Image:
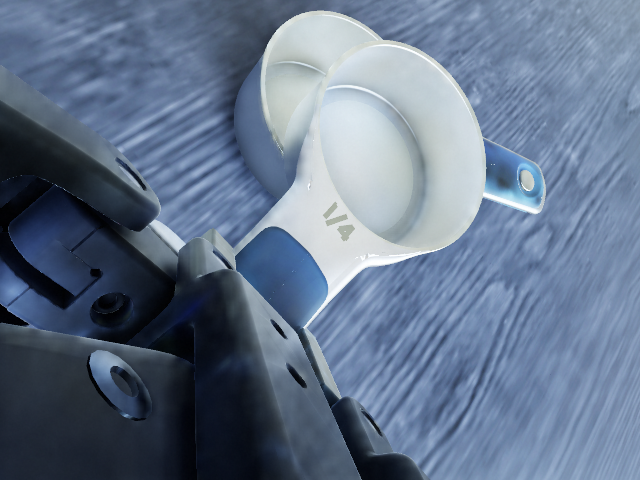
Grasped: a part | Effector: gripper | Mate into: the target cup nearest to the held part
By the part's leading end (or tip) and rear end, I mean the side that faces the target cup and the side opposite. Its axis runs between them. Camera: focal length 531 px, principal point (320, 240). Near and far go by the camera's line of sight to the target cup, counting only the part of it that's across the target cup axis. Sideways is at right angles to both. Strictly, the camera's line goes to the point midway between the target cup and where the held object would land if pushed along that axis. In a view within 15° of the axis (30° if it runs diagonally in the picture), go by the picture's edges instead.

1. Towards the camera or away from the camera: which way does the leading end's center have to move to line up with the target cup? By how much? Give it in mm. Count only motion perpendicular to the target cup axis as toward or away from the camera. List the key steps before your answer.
Leading end at (358, 167), target cup at (350, 106)
Gap along the axis ≈ 2.4 mm
Pushed straight in, it lands at (353, 169)
Its miss has a component of 26.0 px towards the camera
Scale that way ≈ 2.3 px/mm
Offset = 26.0 / 2.3 = 11.3 mm
So: 11.3 mm away
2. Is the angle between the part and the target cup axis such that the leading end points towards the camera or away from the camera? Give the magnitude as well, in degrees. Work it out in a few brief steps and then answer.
If it were straight, the part would be seen about 42° from end-on
It's seen about 38° from end-on
Its rear end leans 42 - 38 = 4° towards the camera, so its leading end points away from the camera
So: 4° away
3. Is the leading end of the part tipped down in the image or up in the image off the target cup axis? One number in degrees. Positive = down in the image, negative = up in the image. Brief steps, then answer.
Leading end at (358, 167)
20 mm back along its center line: (398, 149)
If it were straight, that would be at (401, 148)
The difference has a component of 0.0 px up in the image
At about 3.51 px/mm, that's 0.0 / 3.51 = 0.0 mm
Its rear end leans asin(0.0 / 20) = 0° that way
So: 0
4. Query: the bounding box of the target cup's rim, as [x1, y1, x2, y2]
[265, 15, 421, 200]
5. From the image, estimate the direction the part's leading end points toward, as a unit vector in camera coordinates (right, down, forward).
[-0.51, 0.14, 0.85]
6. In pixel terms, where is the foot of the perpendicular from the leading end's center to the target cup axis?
(355, 103)
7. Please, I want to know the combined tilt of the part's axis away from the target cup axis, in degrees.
4
